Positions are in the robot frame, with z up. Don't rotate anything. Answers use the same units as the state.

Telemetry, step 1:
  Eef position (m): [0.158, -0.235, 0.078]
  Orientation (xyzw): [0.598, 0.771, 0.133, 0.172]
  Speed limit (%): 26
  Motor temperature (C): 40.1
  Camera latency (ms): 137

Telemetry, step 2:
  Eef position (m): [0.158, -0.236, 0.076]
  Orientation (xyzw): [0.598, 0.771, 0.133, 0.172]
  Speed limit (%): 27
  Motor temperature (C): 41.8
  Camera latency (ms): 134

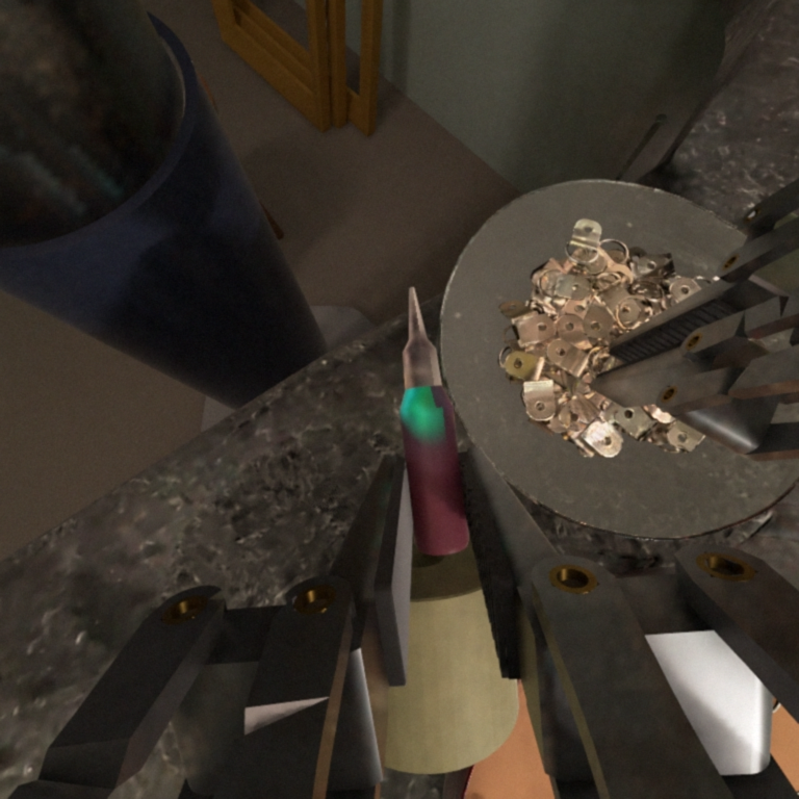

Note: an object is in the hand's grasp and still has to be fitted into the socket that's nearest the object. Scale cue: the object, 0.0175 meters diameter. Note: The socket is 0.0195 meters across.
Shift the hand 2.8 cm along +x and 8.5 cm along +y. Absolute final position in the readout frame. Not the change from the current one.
[0.186, -0.151, 0.076]

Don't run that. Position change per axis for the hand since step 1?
[0.000, -0.001, -0.002]

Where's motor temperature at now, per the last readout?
41.8 C

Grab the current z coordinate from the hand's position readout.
0.076 m
